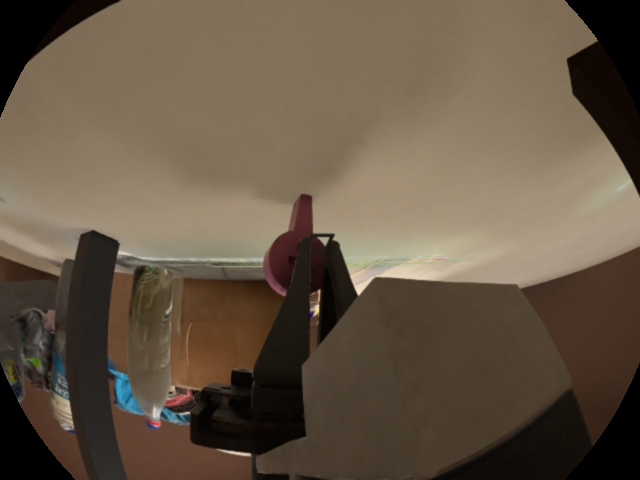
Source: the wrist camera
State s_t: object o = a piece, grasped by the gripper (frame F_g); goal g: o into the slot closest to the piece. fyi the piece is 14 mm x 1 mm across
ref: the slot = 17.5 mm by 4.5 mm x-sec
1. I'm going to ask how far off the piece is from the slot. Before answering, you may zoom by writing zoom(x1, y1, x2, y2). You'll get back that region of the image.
zoom(260, 210, 360, 310)
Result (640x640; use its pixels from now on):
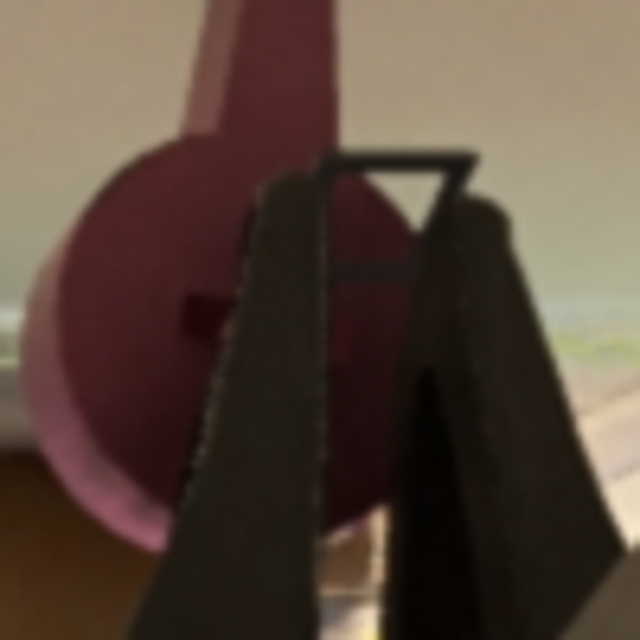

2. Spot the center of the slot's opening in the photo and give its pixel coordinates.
(266, 328)

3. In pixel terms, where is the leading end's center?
(351, 276)

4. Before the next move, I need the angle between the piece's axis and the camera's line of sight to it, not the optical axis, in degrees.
35 degrees

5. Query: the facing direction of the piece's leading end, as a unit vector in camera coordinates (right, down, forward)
[-0.23, 0.57, 0.79]

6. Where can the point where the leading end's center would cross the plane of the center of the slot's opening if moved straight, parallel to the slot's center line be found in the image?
(305, 306)

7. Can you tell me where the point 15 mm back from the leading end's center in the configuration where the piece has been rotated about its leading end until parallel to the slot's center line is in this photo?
(424, 227)

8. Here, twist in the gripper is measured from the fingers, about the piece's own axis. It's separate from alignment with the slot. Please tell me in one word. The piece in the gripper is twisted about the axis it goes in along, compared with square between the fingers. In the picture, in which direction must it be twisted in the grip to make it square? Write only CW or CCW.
CW

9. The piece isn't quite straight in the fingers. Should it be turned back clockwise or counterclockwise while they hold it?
It should be turned back clockwise, 10 degrees.

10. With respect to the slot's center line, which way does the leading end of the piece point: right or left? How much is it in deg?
Right, 11 degrees

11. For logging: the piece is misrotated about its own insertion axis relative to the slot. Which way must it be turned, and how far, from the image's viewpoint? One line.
clockwise 8 degrees

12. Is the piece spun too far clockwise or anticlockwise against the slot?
anticlockwise

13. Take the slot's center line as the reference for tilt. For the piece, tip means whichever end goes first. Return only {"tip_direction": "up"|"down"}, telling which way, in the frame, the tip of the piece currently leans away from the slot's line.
{"tip_direction": "down"}

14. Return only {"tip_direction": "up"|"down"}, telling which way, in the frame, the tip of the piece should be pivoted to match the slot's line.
{"tip_direction": "up"}

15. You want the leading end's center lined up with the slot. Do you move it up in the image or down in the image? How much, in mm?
Down, 3 mm

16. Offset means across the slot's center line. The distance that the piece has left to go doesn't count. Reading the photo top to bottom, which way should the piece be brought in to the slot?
Toward the bottom

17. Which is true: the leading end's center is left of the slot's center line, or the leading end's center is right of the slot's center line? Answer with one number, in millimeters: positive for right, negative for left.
4
